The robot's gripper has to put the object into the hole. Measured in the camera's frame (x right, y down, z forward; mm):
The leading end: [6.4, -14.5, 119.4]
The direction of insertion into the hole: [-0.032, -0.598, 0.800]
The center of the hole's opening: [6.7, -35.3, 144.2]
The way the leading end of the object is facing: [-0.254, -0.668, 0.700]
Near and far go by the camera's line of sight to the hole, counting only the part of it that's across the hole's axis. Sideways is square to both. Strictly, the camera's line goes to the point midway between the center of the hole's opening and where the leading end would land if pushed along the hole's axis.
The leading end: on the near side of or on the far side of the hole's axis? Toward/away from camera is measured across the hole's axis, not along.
far side
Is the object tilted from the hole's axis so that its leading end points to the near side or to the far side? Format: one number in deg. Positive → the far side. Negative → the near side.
-9
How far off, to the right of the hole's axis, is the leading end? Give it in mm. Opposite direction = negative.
-1.7
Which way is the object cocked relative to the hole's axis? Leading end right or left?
left
